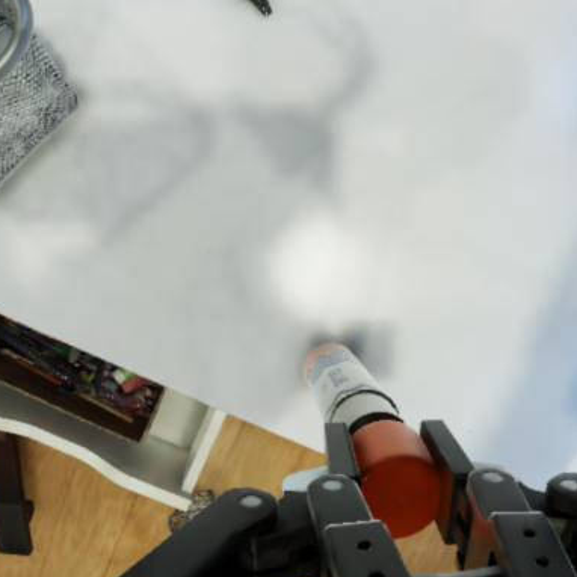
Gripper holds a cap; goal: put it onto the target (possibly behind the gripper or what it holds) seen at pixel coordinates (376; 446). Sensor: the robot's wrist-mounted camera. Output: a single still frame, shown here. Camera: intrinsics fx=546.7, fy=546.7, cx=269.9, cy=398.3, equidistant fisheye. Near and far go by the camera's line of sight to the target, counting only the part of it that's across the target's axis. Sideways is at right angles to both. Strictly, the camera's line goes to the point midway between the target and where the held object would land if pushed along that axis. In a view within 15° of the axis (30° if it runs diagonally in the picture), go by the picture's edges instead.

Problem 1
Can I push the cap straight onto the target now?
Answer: Not yet. Tilt the cap's rear end 5° right, pivoting on its leading end. Move the cap 1.5 mm towards the camera. Then push it straight on.
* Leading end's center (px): [383, 460]
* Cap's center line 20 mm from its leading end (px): [395, 492]
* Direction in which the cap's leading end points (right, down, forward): [0.02, -0.34, 0.94]
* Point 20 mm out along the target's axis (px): [392, 472]
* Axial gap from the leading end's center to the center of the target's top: 8.2 mm
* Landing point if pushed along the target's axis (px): [377, 450]
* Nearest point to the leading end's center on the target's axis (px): [382, 456]
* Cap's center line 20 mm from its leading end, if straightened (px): [400, 489]
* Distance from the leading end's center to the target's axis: 1.5 mm
